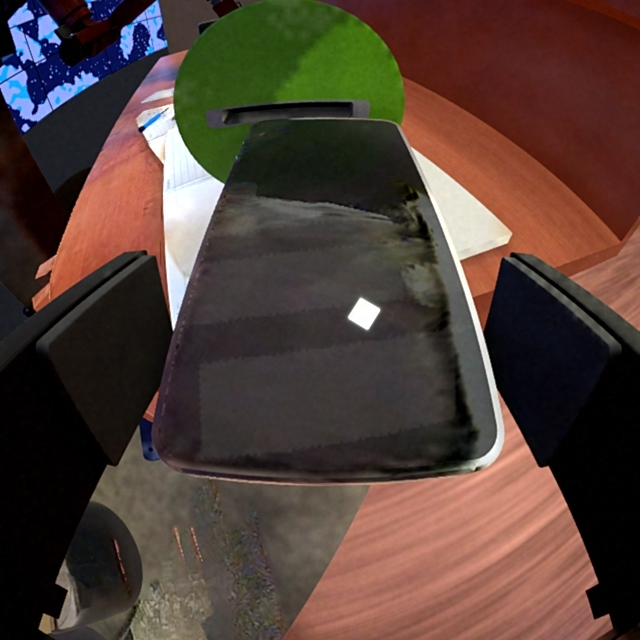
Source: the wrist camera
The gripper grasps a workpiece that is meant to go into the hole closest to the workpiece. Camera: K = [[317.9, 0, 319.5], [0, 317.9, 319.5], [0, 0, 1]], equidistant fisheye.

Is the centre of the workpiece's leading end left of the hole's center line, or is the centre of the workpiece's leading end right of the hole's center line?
Right
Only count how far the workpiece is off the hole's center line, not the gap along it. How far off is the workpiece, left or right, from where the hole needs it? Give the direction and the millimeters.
22.2 mm right
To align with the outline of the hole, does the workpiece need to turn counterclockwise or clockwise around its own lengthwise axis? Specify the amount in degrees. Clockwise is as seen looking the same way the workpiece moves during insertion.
Counterclockwise, 1 deg
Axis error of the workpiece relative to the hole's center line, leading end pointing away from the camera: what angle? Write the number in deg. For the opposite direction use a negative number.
1
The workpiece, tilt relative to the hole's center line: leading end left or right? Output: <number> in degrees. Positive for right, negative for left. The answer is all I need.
1
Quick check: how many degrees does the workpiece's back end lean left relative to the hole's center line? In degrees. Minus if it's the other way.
1
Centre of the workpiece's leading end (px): [325, 124]
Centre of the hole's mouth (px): [286, 111]
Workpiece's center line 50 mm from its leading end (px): [326, 169]
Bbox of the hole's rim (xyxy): [220, 101, 353, 125]
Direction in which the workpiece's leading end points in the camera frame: [0.01, -0.84, 0.55]
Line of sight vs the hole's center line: 20 deg
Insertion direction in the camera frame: [-0.01, -0.84, 0.54]
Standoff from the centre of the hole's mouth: 20.2 mm
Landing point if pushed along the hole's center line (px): [325, 112]
